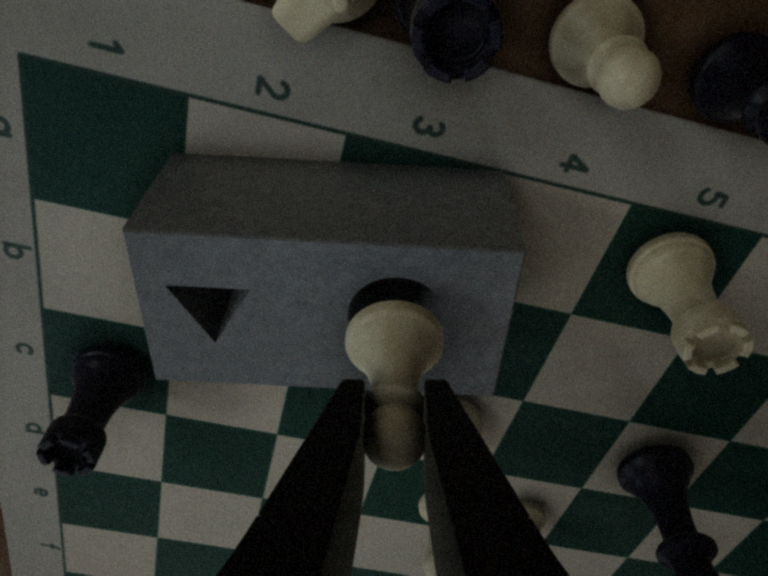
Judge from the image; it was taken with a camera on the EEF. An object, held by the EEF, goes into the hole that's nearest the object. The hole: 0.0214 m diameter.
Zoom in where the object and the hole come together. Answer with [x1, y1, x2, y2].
[150, 140, 510, 500]
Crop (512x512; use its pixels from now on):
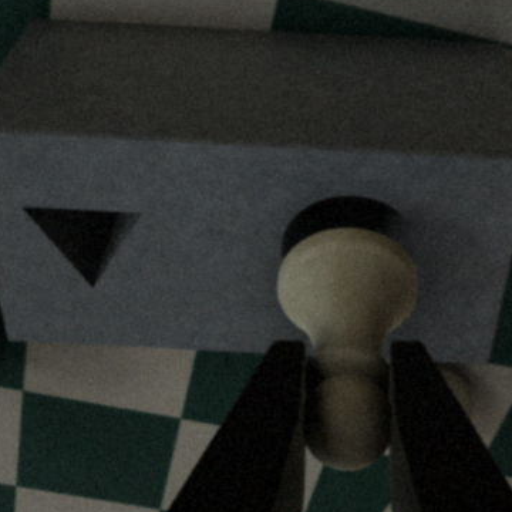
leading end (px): (347, 277)
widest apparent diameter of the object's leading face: 138 px
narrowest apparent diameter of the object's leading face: 101 px
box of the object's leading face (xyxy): [278, 224, 416, 326]
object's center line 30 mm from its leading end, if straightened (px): (346, 439)
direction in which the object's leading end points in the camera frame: [0.01, -0.62, 0.78]
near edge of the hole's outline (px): (349, 195)
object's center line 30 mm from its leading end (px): (347, 443)
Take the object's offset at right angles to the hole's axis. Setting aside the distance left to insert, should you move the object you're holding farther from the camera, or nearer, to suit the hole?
Farther
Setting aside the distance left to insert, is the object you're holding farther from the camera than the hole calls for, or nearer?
Nearer
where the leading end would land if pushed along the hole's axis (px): (347, 238)
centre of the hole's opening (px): (349, 250)
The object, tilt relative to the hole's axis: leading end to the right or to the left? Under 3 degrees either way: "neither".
neither
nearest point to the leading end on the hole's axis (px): (349, 290)
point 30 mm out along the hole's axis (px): (348, 395)
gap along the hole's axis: 9.4 mm
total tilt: 2 degrees
